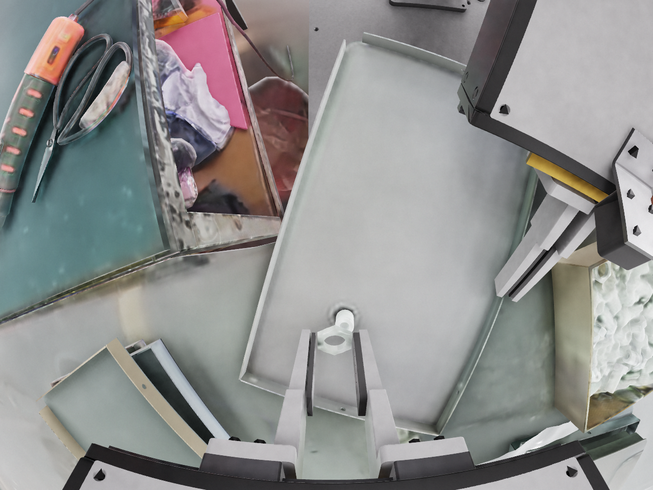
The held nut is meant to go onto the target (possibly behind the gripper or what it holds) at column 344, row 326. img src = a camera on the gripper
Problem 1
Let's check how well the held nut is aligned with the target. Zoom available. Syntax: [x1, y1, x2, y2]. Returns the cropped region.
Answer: [290, 290, 390, 390]
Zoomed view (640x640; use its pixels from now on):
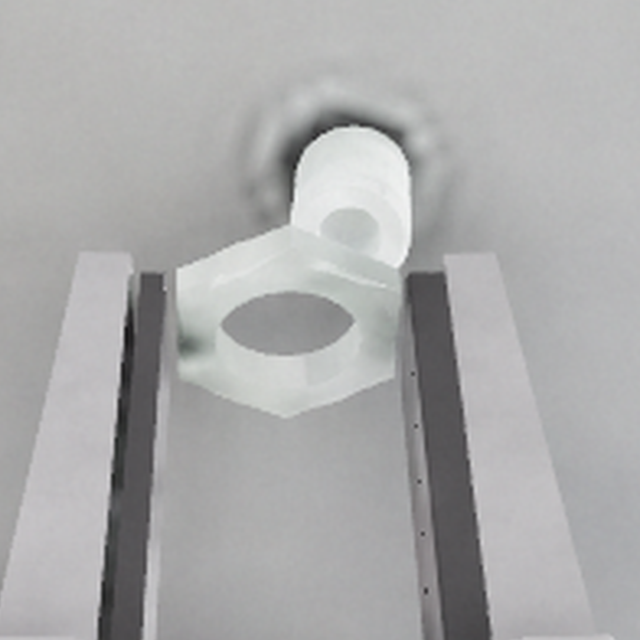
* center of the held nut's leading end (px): (286, 308)
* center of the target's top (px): (349, 236)
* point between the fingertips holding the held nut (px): (287, 328)
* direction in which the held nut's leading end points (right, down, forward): [0.00, -0.50, 0.87]
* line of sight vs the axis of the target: 19 degrees
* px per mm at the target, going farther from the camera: 10.4
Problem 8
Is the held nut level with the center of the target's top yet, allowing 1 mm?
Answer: no
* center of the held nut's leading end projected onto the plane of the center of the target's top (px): (299, 214)
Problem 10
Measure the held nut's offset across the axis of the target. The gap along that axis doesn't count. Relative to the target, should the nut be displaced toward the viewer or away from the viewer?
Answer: Away from the viewer
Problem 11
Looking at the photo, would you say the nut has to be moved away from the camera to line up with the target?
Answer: Yes
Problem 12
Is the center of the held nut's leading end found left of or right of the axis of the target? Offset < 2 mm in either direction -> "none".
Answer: left
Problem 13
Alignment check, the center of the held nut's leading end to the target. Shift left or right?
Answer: right
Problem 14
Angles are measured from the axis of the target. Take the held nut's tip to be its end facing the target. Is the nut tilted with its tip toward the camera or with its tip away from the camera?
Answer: It's tilted 25° with its tip toward the camera.
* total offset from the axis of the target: 5.1 mm
